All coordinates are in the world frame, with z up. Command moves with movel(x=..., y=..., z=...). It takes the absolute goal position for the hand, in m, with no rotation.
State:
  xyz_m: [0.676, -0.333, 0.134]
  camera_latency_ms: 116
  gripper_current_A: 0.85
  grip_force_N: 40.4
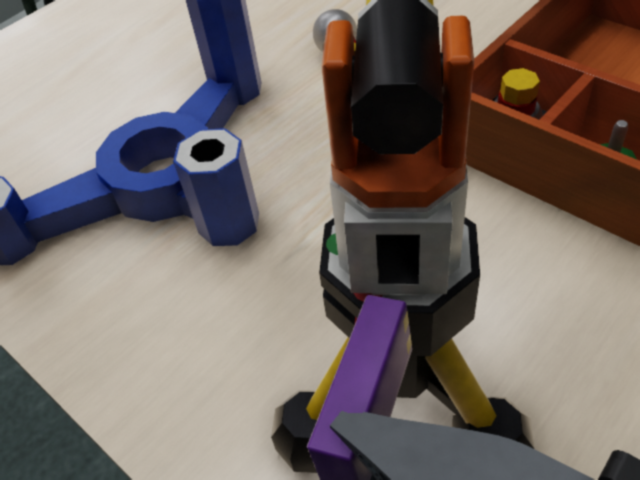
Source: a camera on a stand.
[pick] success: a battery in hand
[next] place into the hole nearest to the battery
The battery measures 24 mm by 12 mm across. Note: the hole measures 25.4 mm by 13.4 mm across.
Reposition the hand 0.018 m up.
movel(x=0.676, y=-0.333, z=0.152)
